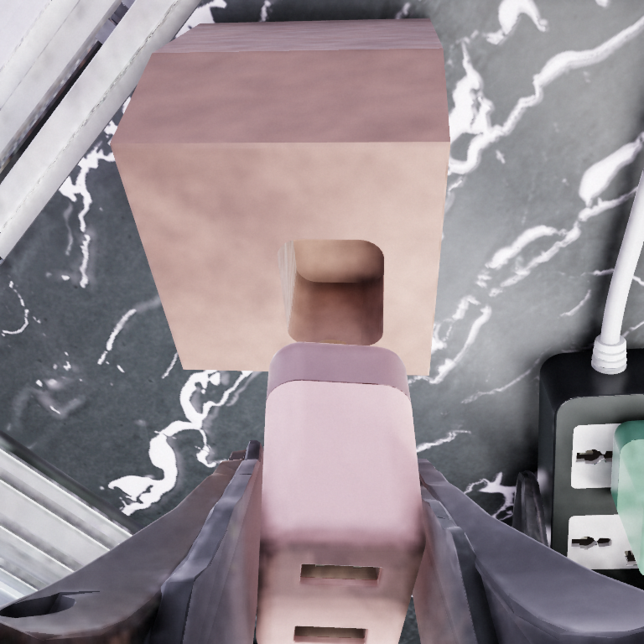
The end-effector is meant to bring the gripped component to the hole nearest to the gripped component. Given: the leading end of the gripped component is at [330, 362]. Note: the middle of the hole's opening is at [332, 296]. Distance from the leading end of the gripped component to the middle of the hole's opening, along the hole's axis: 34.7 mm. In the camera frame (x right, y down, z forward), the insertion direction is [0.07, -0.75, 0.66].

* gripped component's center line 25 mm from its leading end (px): [331, 443]
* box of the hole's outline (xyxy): [274, 239, 384, 346]
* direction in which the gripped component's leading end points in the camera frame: [0.00, -0.61, 0.79]
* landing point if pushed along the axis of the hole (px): [338, 259]
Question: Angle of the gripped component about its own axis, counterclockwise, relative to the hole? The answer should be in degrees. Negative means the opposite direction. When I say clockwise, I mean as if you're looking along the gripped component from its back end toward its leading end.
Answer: -7
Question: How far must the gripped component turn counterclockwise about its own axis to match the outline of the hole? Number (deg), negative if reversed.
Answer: 7
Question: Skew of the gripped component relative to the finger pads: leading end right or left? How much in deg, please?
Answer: 1° right
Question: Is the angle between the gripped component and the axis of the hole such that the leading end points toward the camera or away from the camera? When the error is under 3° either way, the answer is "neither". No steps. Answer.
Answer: away
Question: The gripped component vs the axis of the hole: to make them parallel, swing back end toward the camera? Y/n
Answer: no
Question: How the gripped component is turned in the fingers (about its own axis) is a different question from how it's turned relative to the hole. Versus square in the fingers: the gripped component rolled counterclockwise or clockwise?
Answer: clockwise
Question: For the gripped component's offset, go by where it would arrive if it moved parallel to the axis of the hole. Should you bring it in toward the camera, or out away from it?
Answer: Out away from it
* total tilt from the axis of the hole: 12°
